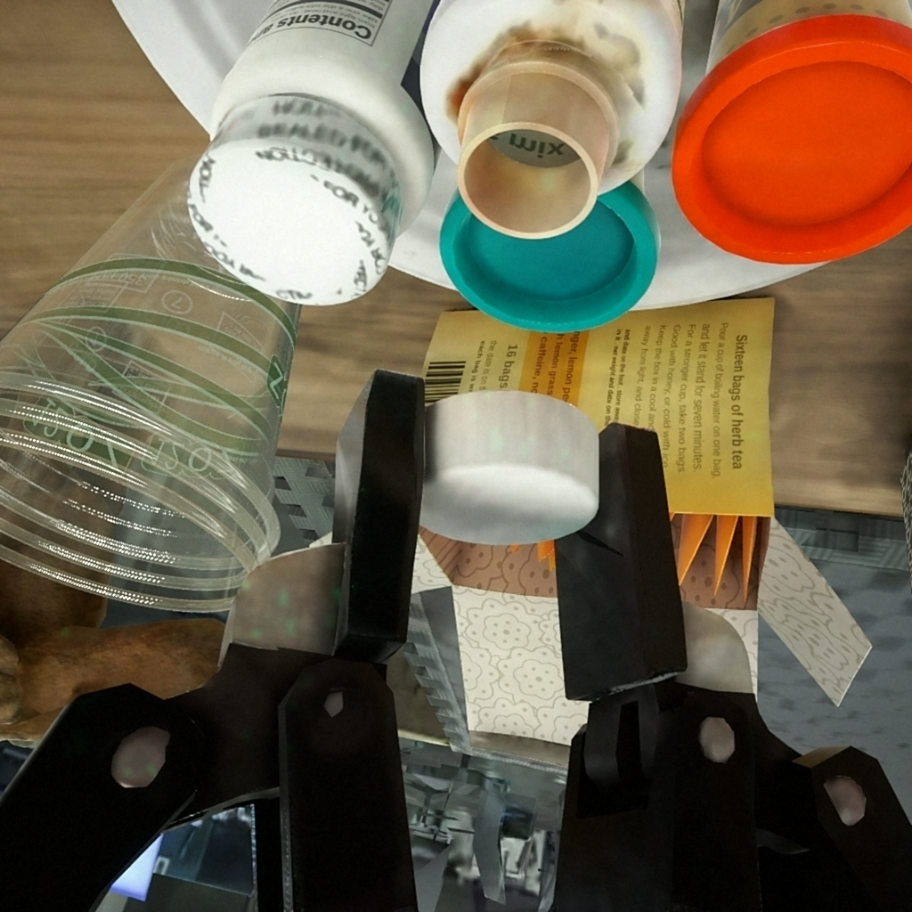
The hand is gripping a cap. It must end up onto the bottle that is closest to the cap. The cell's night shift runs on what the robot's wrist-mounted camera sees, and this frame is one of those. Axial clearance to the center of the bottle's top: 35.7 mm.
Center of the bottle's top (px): (526, 185)
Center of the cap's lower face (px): (501, 438)
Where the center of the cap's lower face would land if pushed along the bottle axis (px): (538, 260)
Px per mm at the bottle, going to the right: 6.7
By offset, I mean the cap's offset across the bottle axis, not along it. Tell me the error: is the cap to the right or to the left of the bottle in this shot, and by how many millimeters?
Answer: To the right, 4.4 millimeters
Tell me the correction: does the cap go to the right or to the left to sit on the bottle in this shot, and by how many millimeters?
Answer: To the left, 4.4 millimeters
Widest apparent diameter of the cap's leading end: 192 px
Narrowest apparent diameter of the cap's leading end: 92 px
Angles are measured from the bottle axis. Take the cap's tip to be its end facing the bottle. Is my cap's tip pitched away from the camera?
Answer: No.
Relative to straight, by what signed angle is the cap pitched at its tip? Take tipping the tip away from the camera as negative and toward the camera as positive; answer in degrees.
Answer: +4°
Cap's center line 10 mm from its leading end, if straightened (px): (488, 498)
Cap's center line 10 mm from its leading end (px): (500, 502)
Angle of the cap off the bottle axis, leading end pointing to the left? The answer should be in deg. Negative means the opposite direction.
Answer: 10
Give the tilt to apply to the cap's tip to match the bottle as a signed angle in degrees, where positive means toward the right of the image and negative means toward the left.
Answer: +10°
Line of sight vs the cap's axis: 61°
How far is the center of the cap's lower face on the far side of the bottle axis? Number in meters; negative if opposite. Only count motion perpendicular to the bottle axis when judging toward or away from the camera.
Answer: 0.0145
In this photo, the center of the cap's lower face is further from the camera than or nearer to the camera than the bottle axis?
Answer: Further
